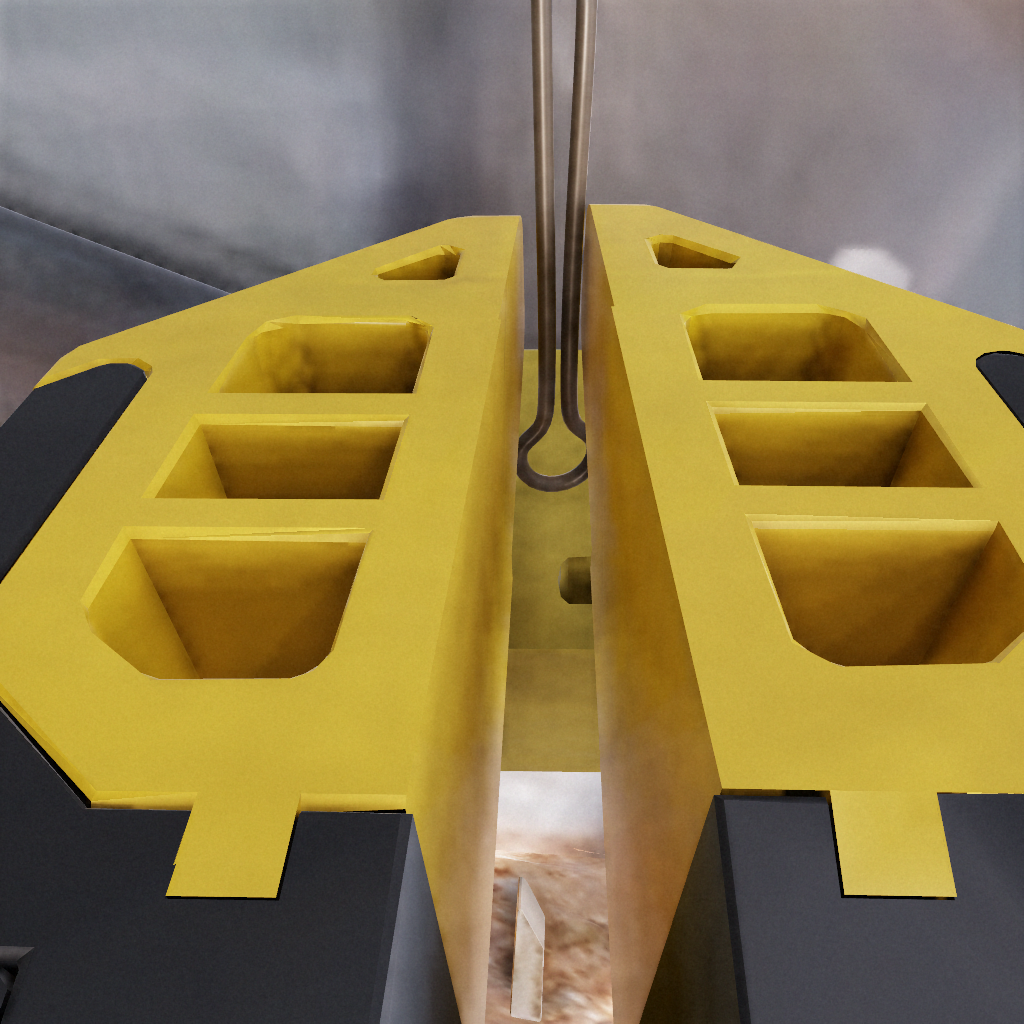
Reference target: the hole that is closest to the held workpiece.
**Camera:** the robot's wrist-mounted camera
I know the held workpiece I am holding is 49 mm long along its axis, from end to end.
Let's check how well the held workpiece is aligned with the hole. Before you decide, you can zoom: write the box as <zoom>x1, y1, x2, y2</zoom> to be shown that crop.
<zoom>220, 170, 780, 730</zoom>
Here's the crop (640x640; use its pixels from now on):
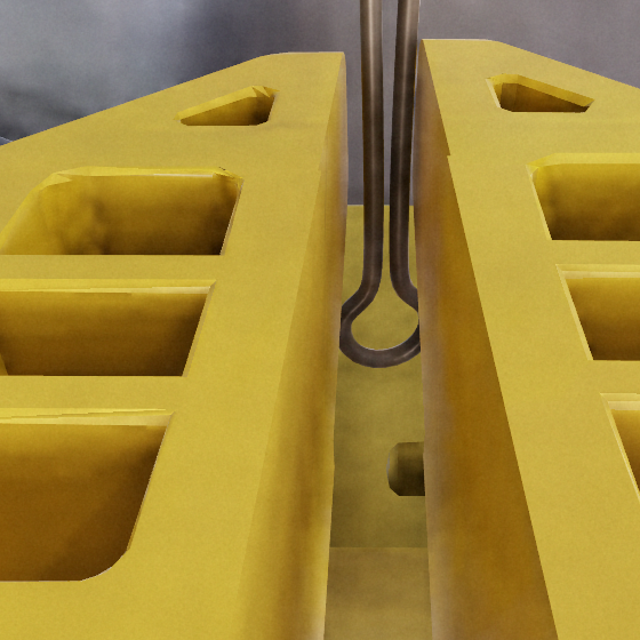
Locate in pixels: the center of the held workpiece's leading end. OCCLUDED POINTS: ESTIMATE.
(384, 365)
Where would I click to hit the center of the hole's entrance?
(455, 467)
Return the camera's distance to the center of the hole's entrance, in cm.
12.3 cm
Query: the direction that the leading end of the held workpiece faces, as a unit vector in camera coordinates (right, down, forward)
[0.01, 0.76, 0.65]
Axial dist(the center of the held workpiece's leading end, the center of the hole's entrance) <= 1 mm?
no
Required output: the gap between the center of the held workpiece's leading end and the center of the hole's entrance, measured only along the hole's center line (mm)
15.5
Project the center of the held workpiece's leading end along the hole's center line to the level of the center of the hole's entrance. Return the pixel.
(383, 458)
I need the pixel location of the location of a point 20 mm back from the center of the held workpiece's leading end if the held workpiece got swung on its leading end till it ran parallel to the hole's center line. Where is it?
(387, 207)
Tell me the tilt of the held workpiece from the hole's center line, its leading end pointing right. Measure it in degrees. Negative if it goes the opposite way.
1
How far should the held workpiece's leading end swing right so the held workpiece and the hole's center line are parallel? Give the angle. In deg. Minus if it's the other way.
-1
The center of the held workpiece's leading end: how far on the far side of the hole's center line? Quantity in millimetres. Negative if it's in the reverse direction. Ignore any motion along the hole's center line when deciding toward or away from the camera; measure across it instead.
0.4
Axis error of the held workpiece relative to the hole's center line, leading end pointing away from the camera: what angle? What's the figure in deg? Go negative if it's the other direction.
-18
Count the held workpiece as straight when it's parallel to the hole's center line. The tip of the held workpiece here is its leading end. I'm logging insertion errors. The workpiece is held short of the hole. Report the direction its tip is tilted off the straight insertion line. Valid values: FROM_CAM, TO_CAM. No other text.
TO_CAM
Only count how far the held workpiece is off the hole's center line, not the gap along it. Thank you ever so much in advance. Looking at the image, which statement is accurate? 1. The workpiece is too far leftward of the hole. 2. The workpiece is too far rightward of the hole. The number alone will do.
1
